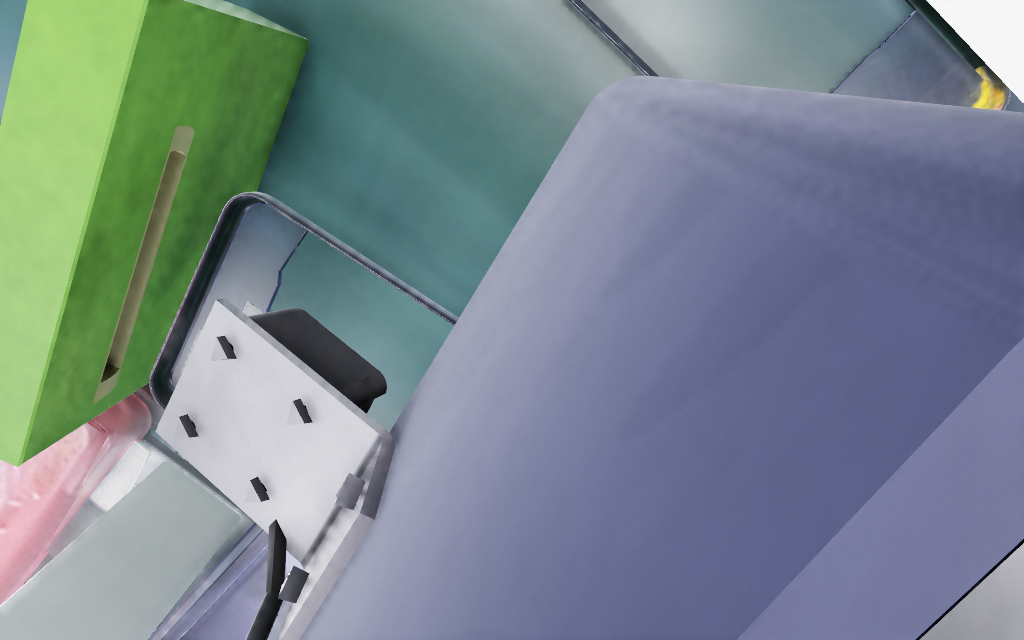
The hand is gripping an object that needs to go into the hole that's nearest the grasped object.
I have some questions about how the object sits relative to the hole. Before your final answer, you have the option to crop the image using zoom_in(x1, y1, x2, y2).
zoom_in(0, 40, 450, 490)
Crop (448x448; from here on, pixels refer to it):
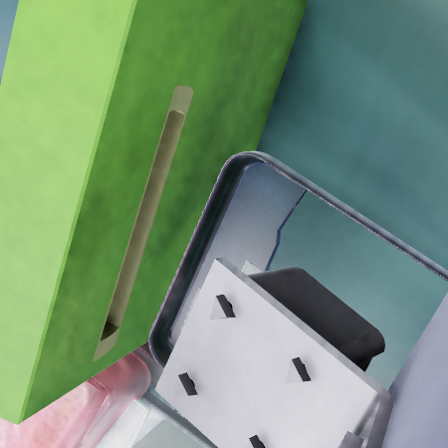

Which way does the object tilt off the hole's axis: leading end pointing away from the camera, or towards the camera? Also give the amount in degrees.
away, 4°

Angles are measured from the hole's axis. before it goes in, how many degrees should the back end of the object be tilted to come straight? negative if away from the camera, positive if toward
-4°

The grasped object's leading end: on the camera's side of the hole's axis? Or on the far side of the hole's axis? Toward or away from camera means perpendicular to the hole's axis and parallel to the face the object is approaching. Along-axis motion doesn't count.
camera's side

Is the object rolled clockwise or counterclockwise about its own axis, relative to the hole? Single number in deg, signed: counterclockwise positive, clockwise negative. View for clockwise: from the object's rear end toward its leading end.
1

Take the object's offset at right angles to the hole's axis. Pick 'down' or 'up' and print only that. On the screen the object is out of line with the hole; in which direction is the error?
up

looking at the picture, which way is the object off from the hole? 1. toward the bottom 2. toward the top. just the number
2

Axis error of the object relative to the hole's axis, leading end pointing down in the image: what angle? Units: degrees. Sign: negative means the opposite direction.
-8

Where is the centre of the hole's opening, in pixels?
(141, 229)

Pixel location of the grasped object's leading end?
(191, 250)

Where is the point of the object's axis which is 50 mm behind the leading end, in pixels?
(330, 341)

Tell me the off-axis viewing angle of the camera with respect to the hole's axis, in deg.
66°

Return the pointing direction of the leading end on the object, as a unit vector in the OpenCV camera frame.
[-0.84, -0.54, 0.02]

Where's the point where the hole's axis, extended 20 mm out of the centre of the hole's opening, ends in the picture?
(203, 258)

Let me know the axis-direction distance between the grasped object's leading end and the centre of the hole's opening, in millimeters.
17 mm

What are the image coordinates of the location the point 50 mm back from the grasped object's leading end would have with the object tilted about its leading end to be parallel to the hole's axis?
(344, 321)

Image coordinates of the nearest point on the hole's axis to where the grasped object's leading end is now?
(194, 254)
